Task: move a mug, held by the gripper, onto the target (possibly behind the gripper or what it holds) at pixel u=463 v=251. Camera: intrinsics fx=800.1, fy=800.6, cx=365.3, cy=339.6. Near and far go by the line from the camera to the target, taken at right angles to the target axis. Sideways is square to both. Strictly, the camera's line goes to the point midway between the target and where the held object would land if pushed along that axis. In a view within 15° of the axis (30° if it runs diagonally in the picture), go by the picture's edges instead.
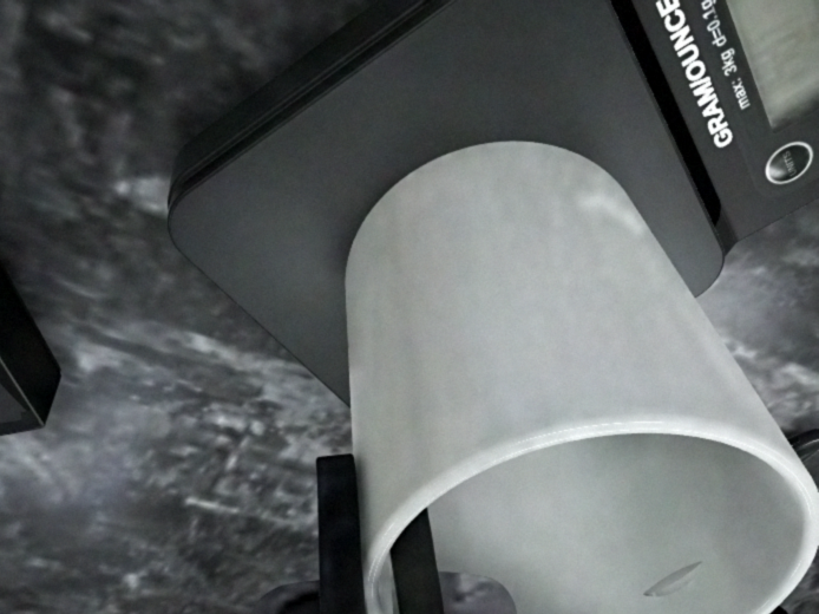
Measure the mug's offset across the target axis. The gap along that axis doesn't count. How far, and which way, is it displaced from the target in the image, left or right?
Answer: 5.1 mm right

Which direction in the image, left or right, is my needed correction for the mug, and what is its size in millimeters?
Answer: Left, 5.1 mm

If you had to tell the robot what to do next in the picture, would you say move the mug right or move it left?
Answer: I'd say move it left.

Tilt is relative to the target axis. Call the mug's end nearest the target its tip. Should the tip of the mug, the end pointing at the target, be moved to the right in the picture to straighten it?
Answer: No

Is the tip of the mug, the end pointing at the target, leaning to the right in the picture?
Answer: Yes

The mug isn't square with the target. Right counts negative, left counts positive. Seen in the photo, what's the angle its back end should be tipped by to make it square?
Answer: -2°

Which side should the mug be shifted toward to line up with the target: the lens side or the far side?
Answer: the far side

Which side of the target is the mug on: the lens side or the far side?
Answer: the lens side

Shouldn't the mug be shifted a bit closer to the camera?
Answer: No

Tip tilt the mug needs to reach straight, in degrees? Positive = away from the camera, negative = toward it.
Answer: -3°

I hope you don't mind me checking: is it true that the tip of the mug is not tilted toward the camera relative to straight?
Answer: Yes
